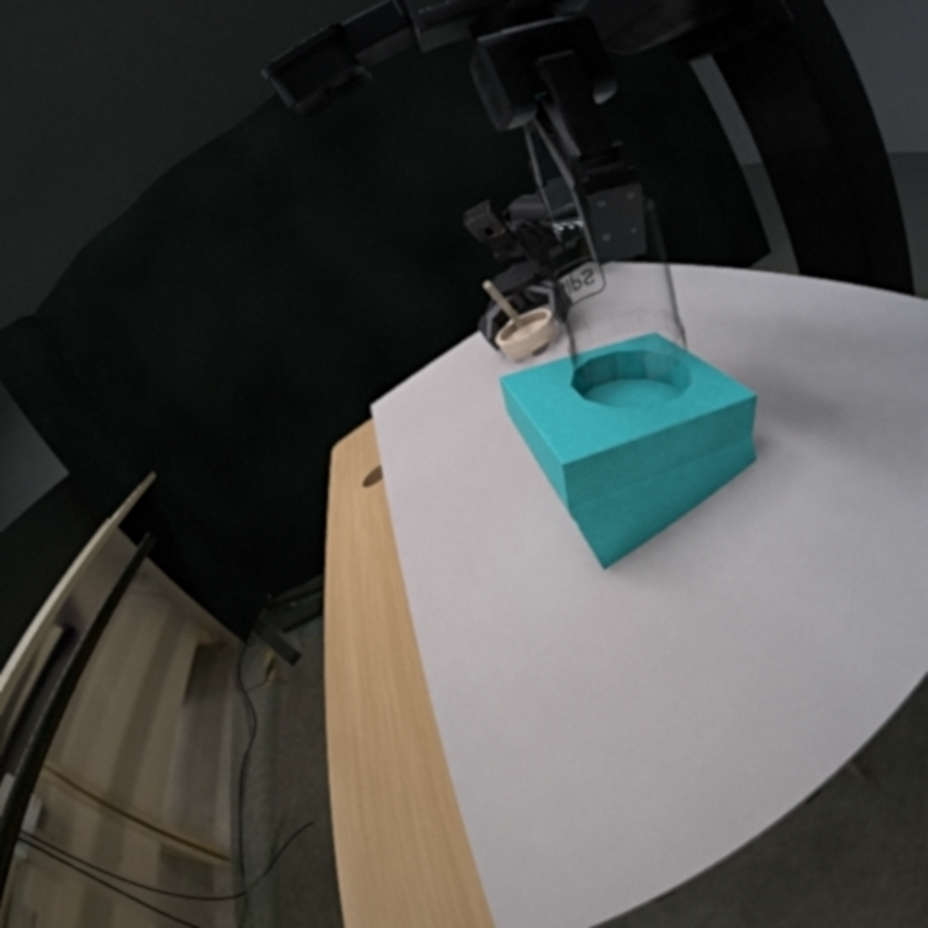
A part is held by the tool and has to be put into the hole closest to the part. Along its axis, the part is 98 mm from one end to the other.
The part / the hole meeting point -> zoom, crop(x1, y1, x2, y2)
crop(470, 190, 730, 450)
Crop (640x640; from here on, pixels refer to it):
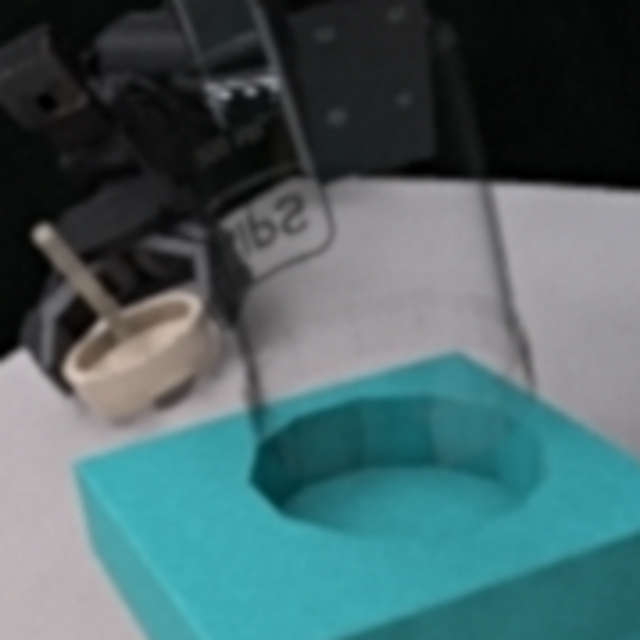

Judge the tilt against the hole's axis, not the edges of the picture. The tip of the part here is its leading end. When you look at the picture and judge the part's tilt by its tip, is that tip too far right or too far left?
The tip is too far right.

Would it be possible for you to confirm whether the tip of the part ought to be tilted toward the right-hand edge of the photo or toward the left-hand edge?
It ought to be tilted toward the left-hand edge.

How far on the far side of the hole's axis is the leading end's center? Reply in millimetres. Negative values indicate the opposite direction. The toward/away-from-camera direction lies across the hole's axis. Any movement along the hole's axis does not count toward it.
17.7

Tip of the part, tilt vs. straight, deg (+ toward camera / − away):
-3°

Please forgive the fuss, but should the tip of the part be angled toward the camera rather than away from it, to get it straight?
Yes

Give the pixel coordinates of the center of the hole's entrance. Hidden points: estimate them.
(398, 457)

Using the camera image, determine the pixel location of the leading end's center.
(395, 406)

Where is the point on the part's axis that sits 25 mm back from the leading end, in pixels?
(375, 320)

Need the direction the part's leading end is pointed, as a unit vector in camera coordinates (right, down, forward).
[0.37, 0.75, 0.55]

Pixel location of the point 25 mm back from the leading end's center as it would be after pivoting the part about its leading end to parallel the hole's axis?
(387, 317)

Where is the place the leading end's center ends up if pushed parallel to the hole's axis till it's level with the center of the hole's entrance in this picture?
(396, 426)
